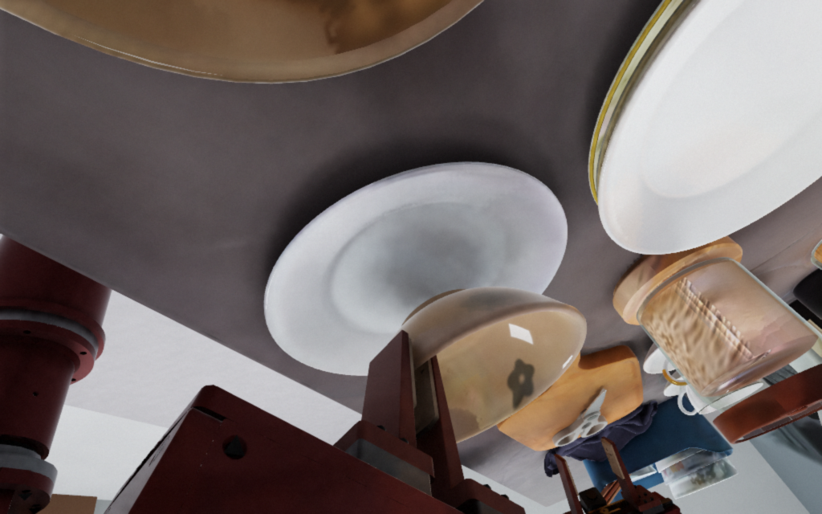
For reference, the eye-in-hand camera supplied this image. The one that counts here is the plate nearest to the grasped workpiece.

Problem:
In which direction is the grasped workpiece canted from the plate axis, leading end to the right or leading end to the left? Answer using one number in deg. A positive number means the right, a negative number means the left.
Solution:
-6

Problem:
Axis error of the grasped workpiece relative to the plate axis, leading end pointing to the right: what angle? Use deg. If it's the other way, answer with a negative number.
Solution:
-6

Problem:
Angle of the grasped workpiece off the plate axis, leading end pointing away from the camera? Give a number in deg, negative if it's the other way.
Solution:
+1

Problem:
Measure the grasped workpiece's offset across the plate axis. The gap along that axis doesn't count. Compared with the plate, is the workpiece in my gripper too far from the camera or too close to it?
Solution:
It's too far from the camera.

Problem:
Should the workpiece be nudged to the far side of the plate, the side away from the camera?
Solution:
No
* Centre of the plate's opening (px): (426, 295)
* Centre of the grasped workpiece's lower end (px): (442, 322)
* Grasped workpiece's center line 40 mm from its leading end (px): (473, 377)
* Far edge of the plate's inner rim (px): (451, 355)
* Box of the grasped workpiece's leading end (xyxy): [398, 288, 484, 352]
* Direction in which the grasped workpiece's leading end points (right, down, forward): [-0.38, -0.65, 0.66]
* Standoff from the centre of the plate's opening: 6 mm
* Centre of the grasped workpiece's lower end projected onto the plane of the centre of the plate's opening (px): (439, 314)
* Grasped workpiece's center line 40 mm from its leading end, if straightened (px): (466, 381)
